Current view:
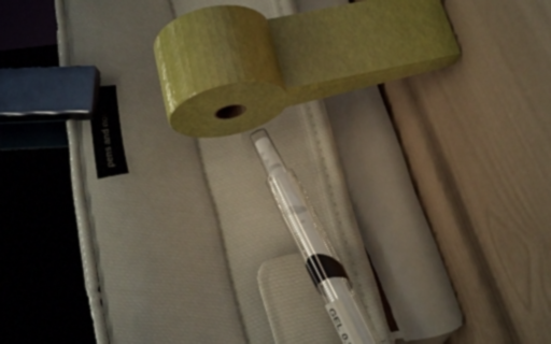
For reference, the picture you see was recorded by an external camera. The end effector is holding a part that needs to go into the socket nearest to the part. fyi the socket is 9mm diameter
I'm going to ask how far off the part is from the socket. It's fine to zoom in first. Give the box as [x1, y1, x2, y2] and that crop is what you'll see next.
[170, 80, 310, 220]
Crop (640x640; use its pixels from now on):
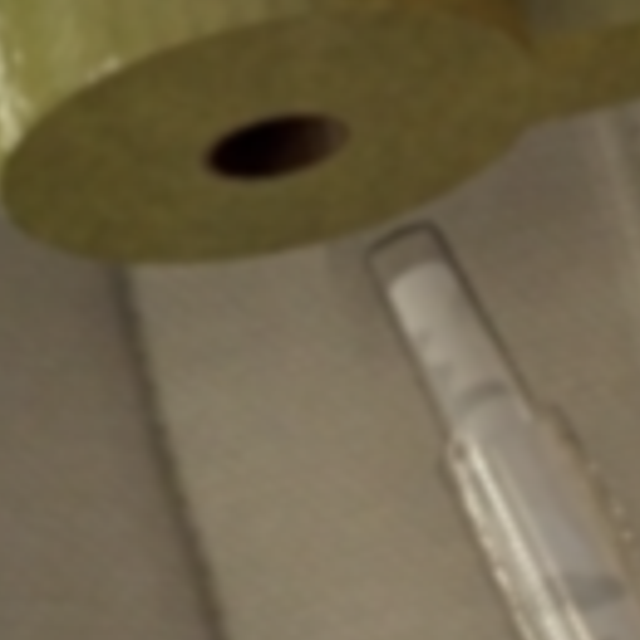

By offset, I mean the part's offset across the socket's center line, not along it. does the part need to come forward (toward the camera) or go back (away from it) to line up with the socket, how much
forward, 6.4 mm

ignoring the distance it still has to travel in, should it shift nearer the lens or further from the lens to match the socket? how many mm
nearer the lens, 6.4 mm

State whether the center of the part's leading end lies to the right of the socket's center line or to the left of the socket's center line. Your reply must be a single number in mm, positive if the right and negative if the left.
+6.7

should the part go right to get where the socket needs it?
no

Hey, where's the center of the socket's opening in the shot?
[274, 148]

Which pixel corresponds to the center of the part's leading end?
[398, 240]

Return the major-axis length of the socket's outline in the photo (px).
133 px

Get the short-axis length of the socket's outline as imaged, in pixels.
55 px

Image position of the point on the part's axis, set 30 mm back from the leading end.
[589, 620]

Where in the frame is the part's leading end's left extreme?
[360, 257]

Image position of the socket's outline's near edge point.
[266, 120]

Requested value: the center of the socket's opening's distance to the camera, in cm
17.9 cm

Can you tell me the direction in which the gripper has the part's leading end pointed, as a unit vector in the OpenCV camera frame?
[-0.43, -0.86, 0.26]

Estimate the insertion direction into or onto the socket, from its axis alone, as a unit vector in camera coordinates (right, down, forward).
[-0.24, -0.92, 0.30]

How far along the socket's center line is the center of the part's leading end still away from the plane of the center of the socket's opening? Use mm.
6.0 mm

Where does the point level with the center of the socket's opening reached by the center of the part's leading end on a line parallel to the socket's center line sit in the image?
[378, 162]

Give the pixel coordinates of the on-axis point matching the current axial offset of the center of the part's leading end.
[294, 228]
